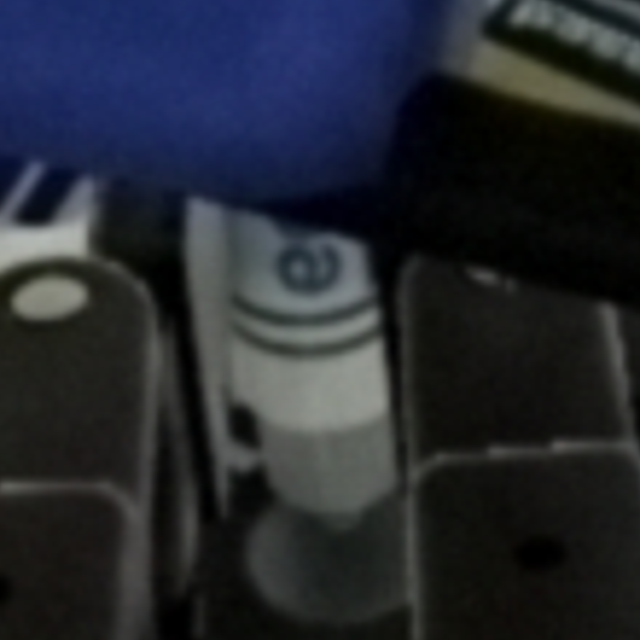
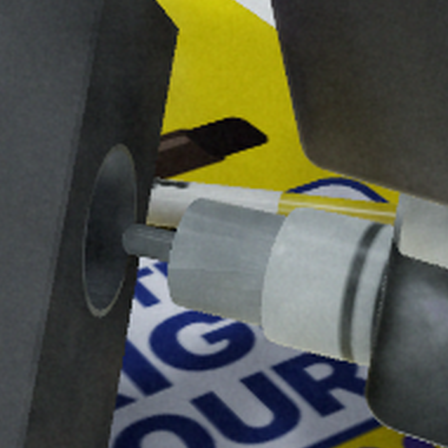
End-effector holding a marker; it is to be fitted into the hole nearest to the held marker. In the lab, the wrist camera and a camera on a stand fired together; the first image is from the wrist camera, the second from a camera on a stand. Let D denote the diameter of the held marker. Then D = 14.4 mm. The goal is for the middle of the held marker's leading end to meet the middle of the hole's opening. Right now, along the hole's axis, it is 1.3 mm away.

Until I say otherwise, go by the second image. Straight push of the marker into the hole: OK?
No. Swing the marker's tail end 5° up in the image and 6° away from the camera, pivoting on its leading end. Then slide it straight in.
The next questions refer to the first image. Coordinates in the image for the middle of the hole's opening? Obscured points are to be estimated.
(348, 540)
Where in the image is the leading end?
(343, 524)
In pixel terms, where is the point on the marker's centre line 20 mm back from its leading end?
(322, 358)
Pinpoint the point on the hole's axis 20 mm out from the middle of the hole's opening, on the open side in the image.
(292, 382)
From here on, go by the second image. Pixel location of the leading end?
(123, 236)
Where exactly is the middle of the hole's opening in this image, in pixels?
(110, 230)
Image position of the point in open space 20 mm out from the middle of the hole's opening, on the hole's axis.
(293, 253)
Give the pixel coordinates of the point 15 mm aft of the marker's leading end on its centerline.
(253, 266)
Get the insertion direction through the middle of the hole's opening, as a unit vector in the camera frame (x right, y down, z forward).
[-0.97, -0.10, 0.23]
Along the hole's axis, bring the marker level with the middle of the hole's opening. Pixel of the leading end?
(111, 235)
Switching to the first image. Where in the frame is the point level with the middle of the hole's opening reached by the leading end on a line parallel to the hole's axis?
(347, 534)
